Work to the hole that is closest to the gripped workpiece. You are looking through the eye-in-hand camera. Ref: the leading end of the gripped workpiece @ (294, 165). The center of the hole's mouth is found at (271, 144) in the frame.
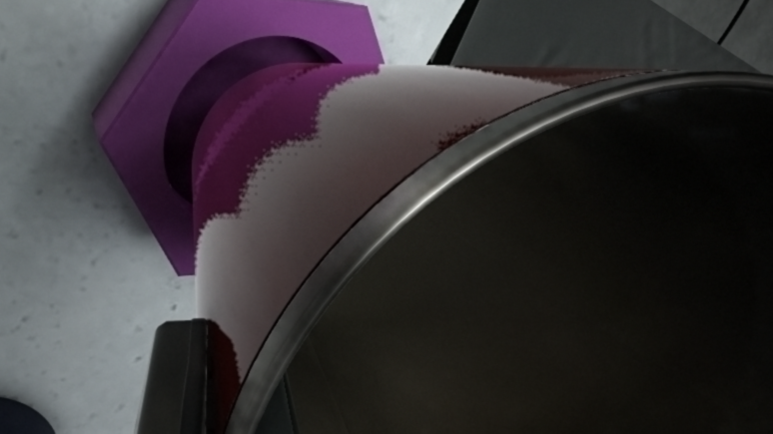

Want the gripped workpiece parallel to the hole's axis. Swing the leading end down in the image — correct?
No

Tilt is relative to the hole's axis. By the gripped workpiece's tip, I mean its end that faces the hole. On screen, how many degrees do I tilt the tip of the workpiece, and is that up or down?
7°, up

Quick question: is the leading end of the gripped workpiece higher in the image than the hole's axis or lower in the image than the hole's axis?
Lower

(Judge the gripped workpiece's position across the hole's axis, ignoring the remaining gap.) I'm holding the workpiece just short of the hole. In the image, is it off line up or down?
down

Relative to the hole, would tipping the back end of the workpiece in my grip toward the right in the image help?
Yes

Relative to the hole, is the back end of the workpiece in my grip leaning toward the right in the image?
No
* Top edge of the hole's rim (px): (271, 35)
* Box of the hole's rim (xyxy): [163, 35, 366, 241]
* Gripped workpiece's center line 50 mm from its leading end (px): (342, 213)
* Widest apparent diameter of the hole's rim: 216 px
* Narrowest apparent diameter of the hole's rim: 190 px
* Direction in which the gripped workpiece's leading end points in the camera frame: [-0.21, -0.21, 0.95]
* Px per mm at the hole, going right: 2.8
